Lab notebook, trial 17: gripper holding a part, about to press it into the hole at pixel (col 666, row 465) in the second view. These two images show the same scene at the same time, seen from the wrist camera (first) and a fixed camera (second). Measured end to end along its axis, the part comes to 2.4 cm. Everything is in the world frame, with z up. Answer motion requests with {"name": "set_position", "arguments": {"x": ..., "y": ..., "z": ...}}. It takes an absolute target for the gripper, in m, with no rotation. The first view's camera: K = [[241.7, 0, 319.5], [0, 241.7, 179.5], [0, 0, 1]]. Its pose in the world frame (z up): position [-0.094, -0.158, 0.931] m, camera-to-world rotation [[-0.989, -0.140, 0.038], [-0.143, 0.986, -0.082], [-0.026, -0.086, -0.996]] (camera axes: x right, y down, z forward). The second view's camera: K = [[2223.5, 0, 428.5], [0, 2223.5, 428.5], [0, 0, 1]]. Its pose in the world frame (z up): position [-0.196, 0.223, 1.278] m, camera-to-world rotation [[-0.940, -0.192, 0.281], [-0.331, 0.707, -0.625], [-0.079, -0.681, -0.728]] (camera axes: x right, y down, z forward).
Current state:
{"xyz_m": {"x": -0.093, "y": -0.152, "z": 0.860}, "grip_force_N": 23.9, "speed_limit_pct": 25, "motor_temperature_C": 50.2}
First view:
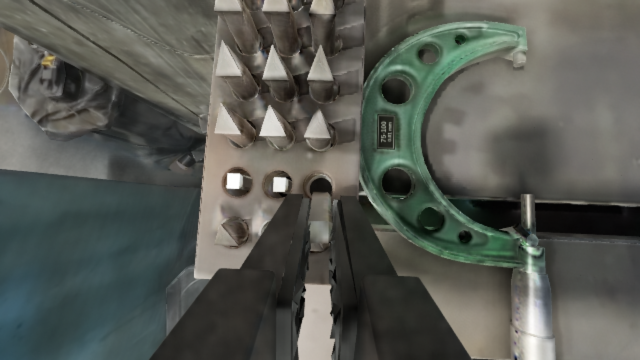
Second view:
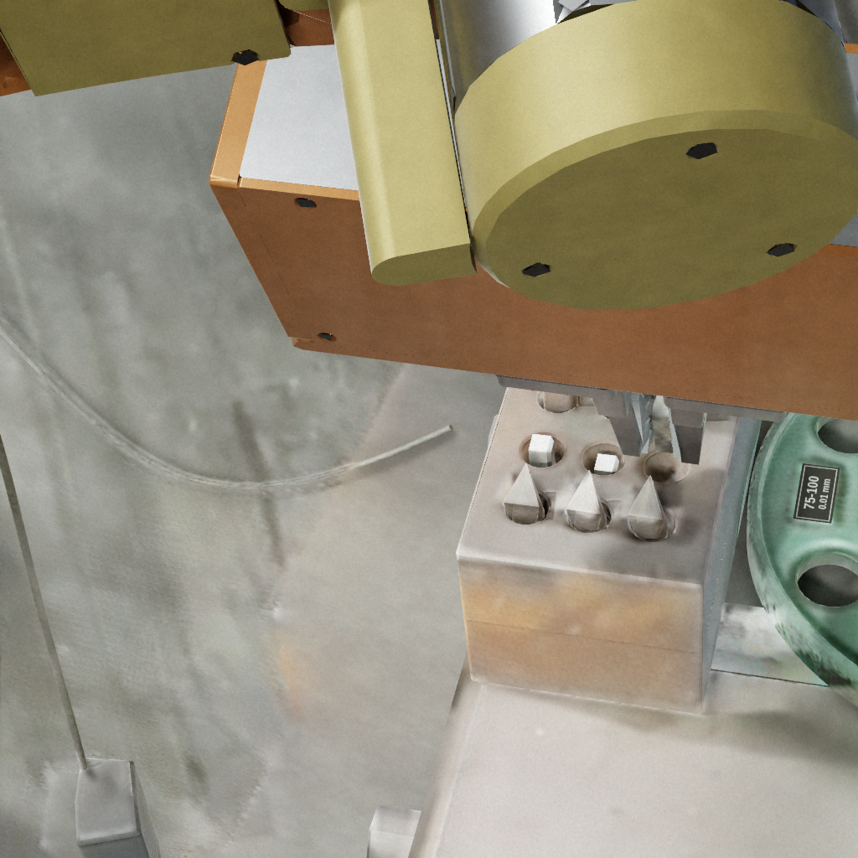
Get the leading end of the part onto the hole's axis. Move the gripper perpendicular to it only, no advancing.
{"name": "set_position", "arguments": {"x": -0.091, "y": -0.158, "z": 0.860}}
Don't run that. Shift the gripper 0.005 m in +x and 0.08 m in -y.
{"name": "set_position", "arguments": {"x": -0.088, "y": -0.232, "z": 0.860}}
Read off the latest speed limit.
25%
